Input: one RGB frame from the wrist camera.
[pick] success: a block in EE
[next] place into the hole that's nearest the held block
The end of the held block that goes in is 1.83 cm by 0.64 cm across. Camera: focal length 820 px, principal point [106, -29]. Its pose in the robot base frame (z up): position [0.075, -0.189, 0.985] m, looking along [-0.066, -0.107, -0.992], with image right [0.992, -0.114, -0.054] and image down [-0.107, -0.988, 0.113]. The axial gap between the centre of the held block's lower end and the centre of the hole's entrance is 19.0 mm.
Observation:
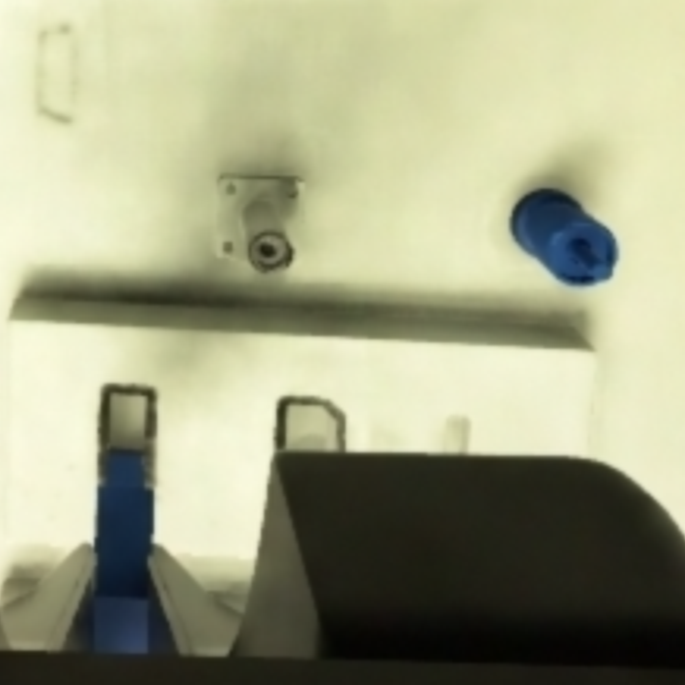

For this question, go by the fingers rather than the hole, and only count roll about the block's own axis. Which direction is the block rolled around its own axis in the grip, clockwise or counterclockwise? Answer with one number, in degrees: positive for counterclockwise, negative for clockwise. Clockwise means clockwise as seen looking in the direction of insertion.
-2.0

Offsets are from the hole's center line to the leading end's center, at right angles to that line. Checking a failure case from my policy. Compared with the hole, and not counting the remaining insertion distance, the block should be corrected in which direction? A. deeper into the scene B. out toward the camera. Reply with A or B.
A

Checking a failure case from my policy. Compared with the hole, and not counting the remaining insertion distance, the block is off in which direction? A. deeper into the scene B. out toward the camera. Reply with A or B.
B

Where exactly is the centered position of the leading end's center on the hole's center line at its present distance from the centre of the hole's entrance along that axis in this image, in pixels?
[123, 510]

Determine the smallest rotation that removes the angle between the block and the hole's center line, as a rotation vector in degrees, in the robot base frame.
[1, -1, 0]

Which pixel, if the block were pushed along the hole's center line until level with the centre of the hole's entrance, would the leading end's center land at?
[127, 427]

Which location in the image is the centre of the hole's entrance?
[126, 438]

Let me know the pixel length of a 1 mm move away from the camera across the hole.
4.6

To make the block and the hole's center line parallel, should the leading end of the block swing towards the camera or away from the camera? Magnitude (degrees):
Towards, 1.5 degrees

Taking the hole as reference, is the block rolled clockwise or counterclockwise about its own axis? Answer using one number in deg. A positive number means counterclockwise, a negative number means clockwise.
-0.8

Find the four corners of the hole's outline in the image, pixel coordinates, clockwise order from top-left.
[109, 393], [147, 395], [144, 483], [106, 481]

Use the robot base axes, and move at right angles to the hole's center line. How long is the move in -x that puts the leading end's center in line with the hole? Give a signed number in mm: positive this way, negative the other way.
0

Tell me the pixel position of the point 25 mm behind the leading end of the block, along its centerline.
[121, 619]

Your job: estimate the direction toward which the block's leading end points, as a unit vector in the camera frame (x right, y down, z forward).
[0.04, -0.09, 1.00]

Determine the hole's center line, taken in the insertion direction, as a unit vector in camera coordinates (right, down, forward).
[0.05, -0.11, 0.99]

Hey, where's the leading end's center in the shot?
[123, 498]

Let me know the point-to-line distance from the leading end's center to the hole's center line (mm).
2 mm
